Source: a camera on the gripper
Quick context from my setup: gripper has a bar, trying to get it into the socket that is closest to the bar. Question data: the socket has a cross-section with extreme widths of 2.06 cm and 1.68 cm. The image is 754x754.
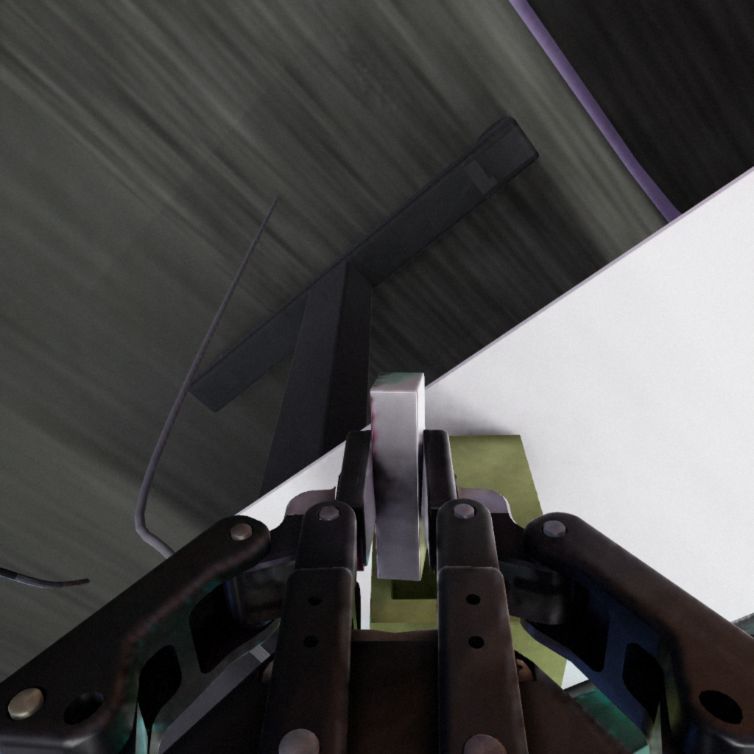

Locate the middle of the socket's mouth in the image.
(418, 571)

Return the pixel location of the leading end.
(402, 564)

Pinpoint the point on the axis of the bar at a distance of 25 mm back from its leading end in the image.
(400, 489)

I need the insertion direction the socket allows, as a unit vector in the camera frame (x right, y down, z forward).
[0.04, 0.84, 0.54]

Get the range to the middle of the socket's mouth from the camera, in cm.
19.9 cm

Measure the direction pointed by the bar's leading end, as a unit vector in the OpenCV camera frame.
[0.04, 0.95, 0.30]

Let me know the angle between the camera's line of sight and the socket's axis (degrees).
40

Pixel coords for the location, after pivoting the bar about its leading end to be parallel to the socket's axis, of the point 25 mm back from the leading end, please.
(401, 503)

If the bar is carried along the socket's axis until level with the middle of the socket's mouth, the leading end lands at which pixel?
(403, 575)

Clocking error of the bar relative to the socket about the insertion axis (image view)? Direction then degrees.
CW 9 deg

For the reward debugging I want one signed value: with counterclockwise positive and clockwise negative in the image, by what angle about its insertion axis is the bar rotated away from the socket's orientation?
-9°

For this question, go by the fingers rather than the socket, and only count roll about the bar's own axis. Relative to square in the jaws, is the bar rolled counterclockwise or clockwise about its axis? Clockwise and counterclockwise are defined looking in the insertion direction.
clockwise

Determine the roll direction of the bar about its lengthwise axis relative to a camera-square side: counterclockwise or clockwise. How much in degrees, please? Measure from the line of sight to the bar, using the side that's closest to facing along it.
9° clockwise

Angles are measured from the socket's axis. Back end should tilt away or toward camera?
toward

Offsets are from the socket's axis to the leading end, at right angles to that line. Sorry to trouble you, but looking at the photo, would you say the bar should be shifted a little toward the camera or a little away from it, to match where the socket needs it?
away

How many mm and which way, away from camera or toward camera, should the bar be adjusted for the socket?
1.8 mm away from the camera.
